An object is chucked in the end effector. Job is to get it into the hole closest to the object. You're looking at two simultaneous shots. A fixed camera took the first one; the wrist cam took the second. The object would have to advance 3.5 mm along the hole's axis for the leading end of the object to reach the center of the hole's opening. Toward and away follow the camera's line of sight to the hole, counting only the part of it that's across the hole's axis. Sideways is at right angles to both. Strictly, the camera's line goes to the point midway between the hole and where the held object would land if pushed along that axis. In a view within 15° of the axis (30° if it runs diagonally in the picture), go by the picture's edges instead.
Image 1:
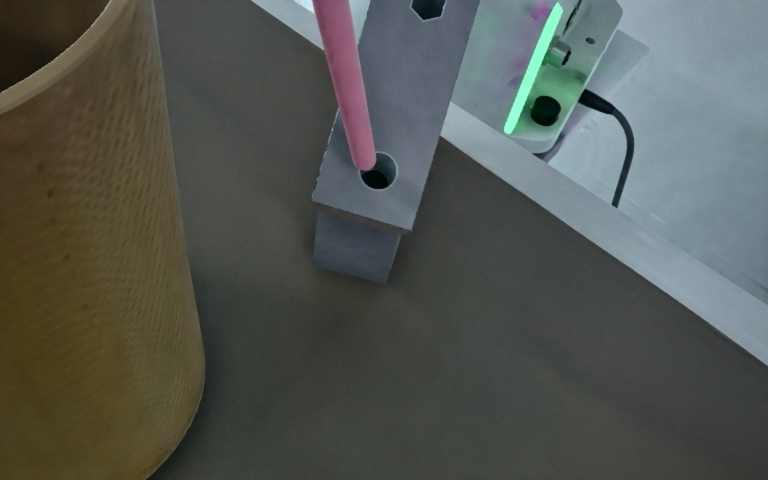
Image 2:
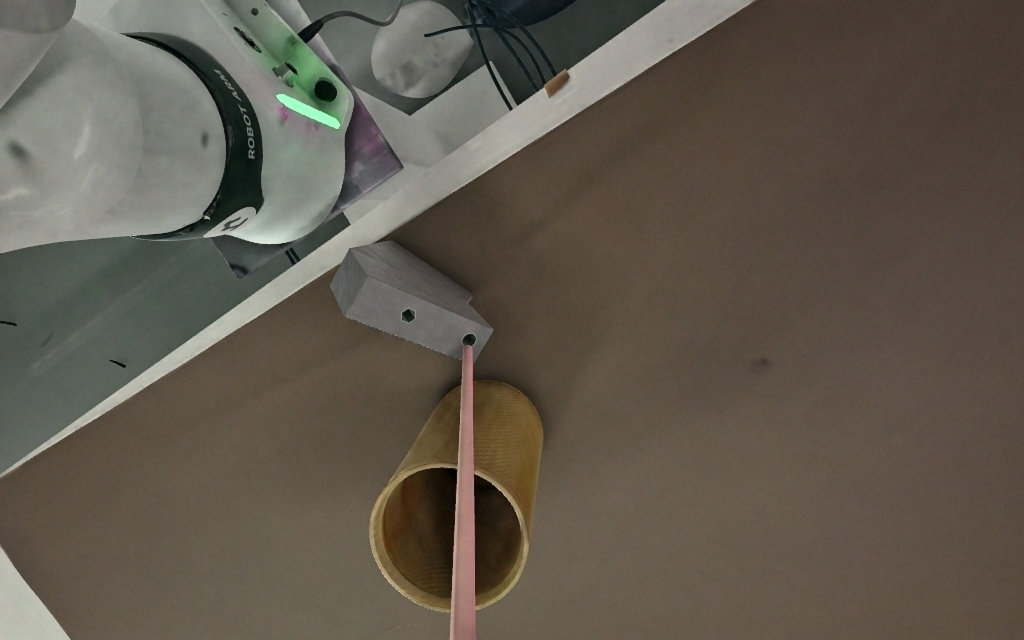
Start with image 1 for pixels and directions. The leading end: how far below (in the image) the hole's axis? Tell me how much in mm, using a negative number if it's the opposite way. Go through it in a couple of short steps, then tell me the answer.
Leading end at (365, 162), hole at (378, 171)
Gap along the axis ≈ 3.5 mm
Pushed straight in, it lands at (364, 164)
Its miss has a component of 6.4 px up in the image
Scale that way ≈ 4.35 px/mm
Offset = 6.4 / 4.35 = 1.5 mm
Answer: -1.5

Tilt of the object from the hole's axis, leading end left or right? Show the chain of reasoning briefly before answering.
Leading end at (365, 162)
30 mm back along its center line: (349, 87)
If it were straight, that would be at (369, 143)
The difference has a component of 19.6 px left
At about 5.39 px/mm, that's 19.6 / 5.39 = 3.6 mm
Its back end leans asin(3.6 / 30) = 7° that way, so its leading end points right
Answer: Right

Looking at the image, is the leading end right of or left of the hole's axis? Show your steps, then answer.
Leading end at (365, 162), hole at (378, 171)
Gap along the axis ≈ 3.5 mm
Pushed straight in, it lands at (364, 164)
Its miss has a component of 13.3 px left
Scale that way ≈ 4.35 px/mm
Offset = 13.3 / 4.35 = 3.1 mm
Answer: Left

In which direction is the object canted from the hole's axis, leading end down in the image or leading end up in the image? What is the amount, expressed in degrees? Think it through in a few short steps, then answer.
Leading end at (365, 162)
30 mm back along its center line: (349, 87)
If it were straight, that would be at (369, 143)
The difference has a component of 57.6 px up in the image
At about 5.38 px/mm, that's 57.6 / 5.38 = 10.7 mm
Its back end leans asin(10.7 / 30) = 21° that way, so its leading end points down in the image
Answer: Down, 21 deg
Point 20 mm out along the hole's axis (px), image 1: (382, 160)
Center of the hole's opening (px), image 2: (469, 340)
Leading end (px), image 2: (467, 347)
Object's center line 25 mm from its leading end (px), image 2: (467, 371)
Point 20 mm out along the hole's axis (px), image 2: (482, 356)
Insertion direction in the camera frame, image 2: [-0.43, -0.41, 0.80]
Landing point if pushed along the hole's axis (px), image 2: (465, 344)
